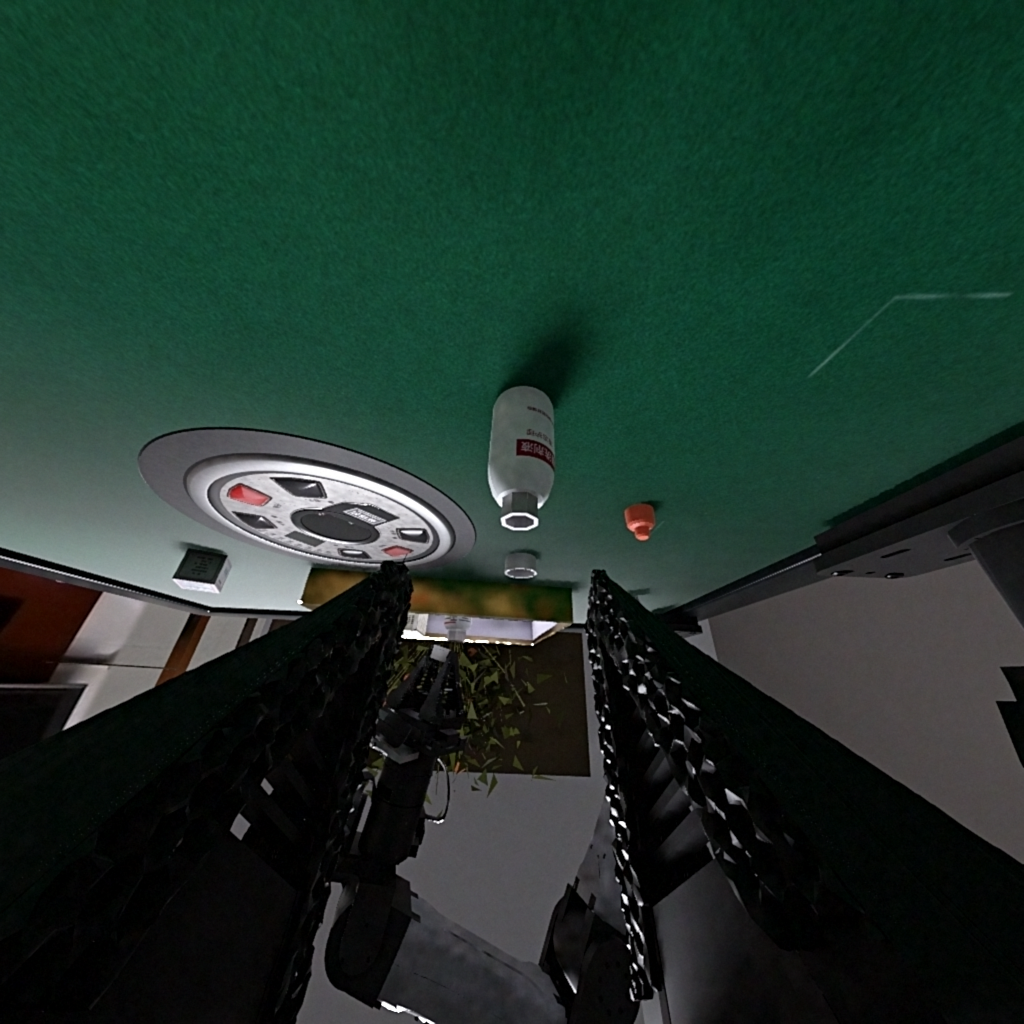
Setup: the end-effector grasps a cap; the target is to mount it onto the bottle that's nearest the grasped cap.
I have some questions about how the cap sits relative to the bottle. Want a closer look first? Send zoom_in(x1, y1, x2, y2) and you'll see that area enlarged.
zoom_in(390, 600, 490, 700)
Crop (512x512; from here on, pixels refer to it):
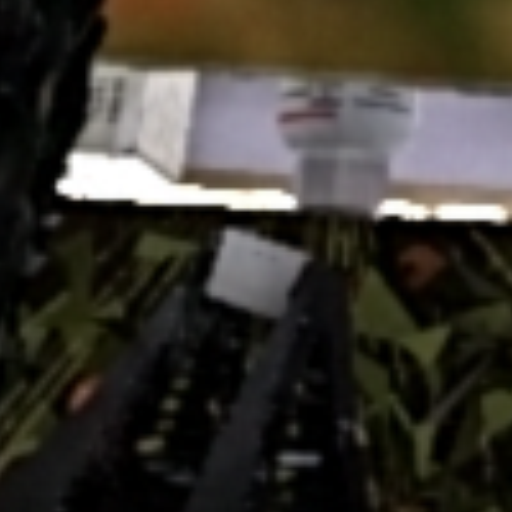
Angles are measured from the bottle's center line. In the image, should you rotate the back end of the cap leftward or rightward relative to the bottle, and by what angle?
Rightward, 14.1°
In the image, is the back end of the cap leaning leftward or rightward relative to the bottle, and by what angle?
Leftward, 14.1°
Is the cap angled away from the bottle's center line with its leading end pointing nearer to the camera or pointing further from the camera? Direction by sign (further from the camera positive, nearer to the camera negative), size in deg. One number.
-4.2
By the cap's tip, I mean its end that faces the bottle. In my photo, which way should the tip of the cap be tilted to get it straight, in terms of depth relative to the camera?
Away from the camera
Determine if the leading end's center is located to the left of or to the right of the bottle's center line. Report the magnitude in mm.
12.3 mm left
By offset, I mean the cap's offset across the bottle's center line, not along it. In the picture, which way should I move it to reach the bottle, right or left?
right
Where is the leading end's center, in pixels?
(284, 248)
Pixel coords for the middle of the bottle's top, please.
(337, 210)
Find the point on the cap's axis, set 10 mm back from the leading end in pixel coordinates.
(269, 289)
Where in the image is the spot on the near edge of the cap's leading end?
(282, 246)
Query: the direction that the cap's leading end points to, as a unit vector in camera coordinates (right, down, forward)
[0.29, -0.86, 0.43]
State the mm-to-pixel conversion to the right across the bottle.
4.0
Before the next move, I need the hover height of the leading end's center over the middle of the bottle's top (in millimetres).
8.7
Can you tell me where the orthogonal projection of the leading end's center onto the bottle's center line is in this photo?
(333, 247)
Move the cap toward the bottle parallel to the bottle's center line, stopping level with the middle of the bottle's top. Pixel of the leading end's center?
(288, 212)
